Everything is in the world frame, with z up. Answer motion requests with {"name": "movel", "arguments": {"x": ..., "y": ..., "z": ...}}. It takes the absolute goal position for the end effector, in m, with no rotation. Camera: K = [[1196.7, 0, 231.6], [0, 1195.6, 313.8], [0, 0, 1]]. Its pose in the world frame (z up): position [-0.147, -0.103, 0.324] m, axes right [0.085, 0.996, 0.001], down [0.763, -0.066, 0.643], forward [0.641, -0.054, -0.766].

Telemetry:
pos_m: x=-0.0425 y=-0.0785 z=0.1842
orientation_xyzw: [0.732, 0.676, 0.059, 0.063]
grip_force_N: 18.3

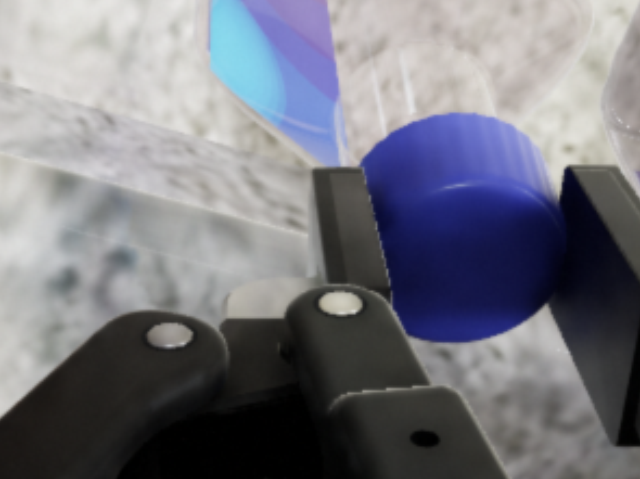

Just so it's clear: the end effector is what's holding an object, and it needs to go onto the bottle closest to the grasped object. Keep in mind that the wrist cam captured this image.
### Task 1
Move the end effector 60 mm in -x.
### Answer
{"name": "movel", "arguments": {"x": -0.1025, "y": -0.0785, "z": 0.1842}}
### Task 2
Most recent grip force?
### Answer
18.3 N
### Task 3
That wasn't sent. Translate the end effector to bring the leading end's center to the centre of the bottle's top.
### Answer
{"name": "movel", "arguments": {"x": -0.0440, "y": -0.0813, "z": 0.1814}}
